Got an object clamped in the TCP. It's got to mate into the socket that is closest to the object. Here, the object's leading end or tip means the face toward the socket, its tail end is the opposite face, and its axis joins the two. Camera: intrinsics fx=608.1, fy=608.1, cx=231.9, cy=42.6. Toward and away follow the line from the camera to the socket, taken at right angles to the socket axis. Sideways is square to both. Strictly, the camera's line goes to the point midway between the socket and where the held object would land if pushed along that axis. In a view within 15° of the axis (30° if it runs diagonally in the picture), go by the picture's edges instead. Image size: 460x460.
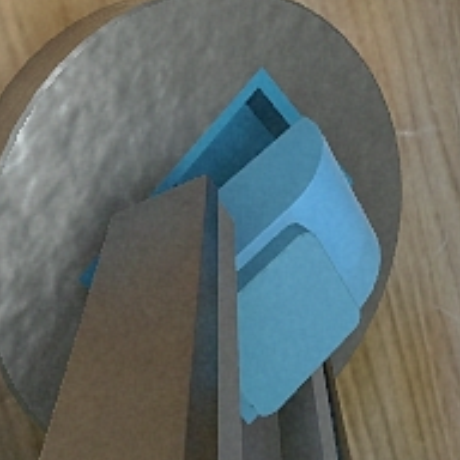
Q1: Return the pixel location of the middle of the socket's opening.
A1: (234, 224)
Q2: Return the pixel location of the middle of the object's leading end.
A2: (254, 237)
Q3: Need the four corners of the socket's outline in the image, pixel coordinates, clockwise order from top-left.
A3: (258, 86), (339, 187), (208, 368), (100, 271)
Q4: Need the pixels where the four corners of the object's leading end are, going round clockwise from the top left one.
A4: (127, 267), (303, 115), (357, 214), (204, 362)
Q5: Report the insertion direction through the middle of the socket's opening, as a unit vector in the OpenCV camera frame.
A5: [-0.52, -0.01, 0.86]
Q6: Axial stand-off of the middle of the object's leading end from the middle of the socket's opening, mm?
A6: 10.5 mm
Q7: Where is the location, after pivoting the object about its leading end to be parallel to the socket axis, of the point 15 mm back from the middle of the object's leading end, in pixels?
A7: (296, 259)
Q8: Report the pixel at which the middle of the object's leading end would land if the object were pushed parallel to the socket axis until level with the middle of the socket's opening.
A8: (229, 225)
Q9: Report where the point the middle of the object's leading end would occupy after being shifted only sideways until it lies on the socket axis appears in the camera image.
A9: (259, 236)
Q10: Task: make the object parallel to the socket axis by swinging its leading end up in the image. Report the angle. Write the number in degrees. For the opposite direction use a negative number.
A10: -9
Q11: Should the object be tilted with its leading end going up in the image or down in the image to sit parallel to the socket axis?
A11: down
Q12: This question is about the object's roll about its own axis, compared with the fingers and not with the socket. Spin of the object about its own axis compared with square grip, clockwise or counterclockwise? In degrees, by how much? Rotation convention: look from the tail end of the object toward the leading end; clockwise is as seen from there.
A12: 1° clockwise
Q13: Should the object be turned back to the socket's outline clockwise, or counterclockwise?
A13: counterclockwise
